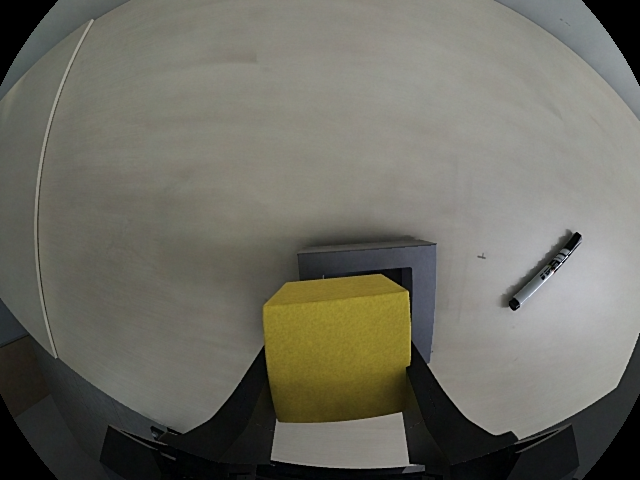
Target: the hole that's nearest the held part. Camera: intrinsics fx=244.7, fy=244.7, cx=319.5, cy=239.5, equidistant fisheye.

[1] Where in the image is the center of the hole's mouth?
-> (369, 313)

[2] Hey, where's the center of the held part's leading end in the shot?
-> (337, 324)

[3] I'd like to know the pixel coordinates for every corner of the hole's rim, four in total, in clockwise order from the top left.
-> (320, 273), (412, 266), (410, 346), (326, 354)

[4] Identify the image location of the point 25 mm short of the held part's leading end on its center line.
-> (338, 339)

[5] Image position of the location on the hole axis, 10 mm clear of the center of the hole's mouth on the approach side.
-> (371, 319)

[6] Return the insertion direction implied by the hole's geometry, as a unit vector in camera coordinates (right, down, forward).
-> [0.04, -0.09, 1.00]

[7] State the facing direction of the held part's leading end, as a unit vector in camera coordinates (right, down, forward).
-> [0.04, 0.01, 1.00]

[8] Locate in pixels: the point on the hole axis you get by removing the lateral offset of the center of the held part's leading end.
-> (374, 327)

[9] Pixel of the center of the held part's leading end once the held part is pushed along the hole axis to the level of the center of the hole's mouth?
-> (336, 311)

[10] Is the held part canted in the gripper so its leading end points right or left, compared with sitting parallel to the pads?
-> left

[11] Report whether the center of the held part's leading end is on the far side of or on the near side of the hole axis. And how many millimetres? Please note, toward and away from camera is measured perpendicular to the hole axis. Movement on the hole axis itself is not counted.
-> 8.3 mm to the near side

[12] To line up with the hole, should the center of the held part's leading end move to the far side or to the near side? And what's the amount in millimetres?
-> 8.3 mm to the far side

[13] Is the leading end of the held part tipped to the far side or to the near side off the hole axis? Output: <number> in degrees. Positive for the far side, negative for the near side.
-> 5

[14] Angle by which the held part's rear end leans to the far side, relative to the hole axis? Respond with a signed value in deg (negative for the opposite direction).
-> -5

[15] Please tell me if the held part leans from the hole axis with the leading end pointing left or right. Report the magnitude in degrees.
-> 1° left

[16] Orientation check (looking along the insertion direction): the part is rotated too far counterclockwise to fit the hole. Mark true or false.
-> True

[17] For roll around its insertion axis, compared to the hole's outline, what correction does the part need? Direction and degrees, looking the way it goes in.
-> Clockwise 2°
